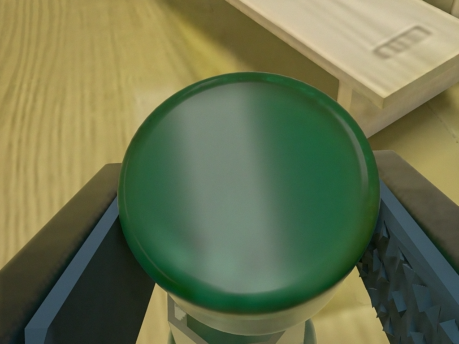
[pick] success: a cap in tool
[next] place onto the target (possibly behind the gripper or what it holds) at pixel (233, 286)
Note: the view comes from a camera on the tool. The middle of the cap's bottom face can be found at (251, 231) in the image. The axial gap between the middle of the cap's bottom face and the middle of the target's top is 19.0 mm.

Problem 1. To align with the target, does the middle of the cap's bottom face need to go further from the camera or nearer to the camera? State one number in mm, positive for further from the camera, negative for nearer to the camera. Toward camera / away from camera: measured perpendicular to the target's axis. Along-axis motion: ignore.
0.6

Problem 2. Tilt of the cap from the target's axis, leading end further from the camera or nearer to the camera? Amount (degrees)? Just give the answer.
Further, 17 degrees

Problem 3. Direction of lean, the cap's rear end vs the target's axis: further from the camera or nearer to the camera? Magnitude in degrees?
Nearer, 17 degrees

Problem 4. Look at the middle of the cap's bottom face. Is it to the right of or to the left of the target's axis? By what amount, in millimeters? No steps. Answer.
Right, 4.2 mm

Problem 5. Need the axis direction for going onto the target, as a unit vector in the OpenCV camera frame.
[0.07, 0.66, 0.75]

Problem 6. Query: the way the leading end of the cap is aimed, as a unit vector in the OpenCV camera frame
[0.06, 0.42, 0.91]

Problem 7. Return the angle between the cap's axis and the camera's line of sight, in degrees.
18 degrees

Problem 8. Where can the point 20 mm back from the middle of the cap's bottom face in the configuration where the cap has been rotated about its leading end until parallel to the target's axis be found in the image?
(245, 150)

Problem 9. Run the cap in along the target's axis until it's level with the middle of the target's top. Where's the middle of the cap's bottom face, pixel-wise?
(254, 286)
